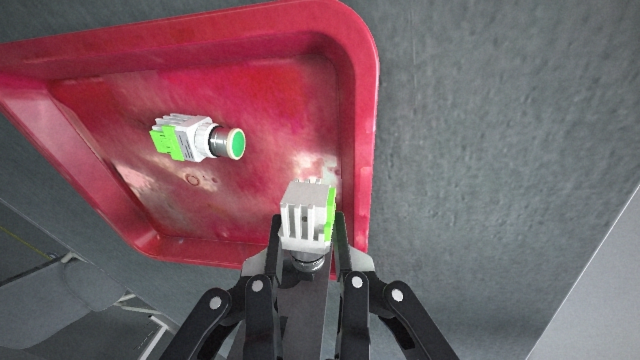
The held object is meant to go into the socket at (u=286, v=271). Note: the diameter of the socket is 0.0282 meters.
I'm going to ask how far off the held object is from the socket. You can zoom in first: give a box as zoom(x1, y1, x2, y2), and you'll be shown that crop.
zoom(220, 180, 390, 350)
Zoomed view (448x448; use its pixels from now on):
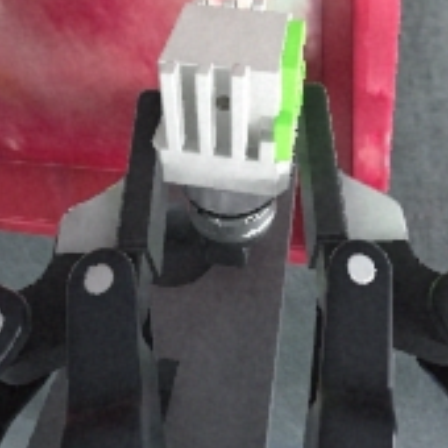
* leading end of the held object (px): [232, 232]
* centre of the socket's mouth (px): [175, 241]
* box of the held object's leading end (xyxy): [205, 199, 257, 271]
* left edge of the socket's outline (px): [130, 247]
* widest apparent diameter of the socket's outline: 93 px
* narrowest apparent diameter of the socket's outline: 82 px
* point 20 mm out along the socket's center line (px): [171, 203]
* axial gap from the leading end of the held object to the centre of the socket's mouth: 16.1 mm
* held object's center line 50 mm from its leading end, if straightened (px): [232, 112]
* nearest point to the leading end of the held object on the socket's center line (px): [172, 211]

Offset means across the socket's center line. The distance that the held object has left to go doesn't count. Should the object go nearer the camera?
No

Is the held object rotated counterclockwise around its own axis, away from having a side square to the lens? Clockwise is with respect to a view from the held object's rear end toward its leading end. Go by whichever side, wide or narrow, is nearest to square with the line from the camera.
no

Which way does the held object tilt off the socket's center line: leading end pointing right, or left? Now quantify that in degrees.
0°

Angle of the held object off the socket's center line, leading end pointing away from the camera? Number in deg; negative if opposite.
-2

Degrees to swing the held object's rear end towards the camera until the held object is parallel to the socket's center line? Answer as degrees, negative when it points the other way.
2
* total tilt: 2°
